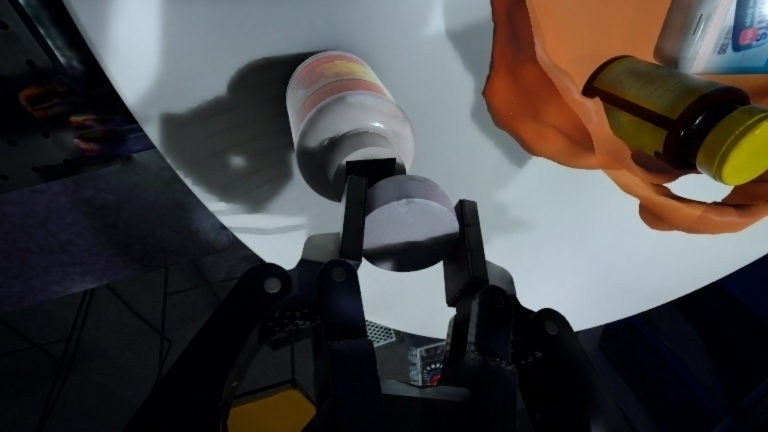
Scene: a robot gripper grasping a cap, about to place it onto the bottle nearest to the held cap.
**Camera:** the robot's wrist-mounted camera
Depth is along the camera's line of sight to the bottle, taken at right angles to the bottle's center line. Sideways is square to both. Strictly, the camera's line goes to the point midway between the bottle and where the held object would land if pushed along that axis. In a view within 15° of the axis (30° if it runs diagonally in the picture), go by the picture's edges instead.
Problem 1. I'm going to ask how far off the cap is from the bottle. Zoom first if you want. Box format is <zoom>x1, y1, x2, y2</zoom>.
<zoom>260, 70, 470, 280</zoom>
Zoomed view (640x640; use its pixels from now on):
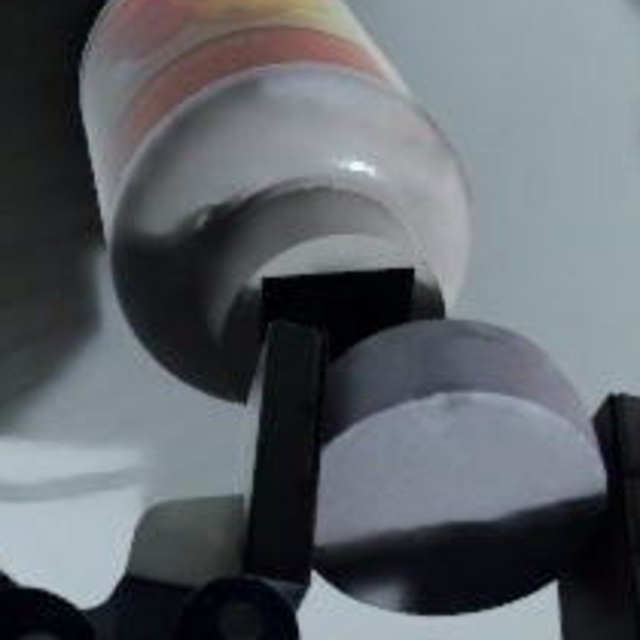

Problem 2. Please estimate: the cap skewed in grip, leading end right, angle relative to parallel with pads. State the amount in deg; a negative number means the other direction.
-2

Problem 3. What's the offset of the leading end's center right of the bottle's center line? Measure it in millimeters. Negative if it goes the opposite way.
+7.4

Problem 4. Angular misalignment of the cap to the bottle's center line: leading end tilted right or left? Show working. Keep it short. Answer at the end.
Leading end at (438, 428)
10 mm back along its center line: (445, 480)
If it were straight, that would be at (462, 475)
The difference has a component of 17.3 px left
At about 7.83 px/mm, that's 17.3 / 7.83 = 2.2 mm
Its tail end leans asin(2.2 / 10) = 13° that way, so its leading end points right
So: Right

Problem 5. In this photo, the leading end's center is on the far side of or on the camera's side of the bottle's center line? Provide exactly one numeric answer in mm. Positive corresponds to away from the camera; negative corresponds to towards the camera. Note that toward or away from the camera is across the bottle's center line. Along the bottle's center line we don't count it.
+10.4
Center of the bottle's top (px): (335, 338)
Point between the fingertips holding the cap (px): (448, 401)
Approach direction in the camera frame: [-0.26, -0.61, 0.75]
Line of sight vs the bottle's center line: 36°
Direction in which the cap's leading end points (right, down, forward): [-0.05, -0.67, 0.74]
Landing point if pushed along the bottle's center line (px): (408, 369)
